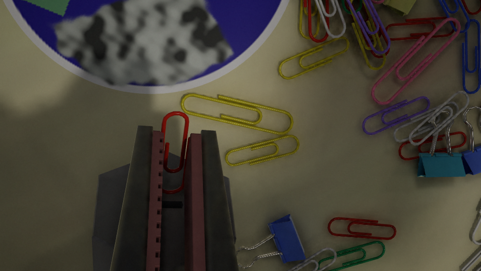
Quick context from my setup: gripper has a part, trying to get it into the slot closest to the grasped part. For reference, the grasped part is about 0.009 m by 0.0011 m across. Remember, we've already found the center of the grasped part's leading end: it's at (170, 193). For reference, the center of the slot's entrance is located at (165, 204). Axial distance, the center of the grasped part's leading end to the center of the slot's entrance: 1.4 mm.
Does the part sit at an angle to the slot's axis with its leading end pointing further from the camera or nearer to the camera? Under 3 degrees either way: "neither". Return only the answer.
neither
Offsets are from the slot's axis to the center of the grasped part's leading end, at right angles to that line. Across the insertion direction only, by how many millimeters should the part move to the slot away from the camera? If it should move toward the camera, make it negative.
-3.4 mm
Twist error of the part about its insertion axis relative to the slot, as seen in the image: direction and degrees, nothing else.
counterclockwise 5°
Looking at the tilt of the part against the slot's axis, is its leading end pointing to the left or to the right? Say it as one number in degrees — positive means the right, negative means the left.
-1
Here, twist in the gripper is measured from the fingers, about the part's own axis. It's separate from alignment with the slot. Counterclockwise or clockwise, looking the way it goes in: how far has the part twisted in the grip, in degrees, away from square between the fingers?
counterclockwise, 6 degrees
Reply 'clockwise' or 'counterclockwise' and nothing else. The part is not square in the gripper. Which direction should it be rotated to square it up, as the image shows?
clockwise
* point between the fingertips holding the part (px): (174, 159)
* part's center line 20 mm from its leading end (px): (175, 147)
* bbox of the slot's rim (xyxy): [147, 200, 183, 208]
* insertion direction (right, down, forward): [-0.15, 0.73, 0.67]
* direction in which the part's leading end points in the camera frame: [-0.16, 0.73, 0.67]
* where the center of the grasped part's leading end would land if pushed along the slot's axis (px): (169, 196)
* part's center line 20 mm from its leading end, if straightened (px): (174, 147)
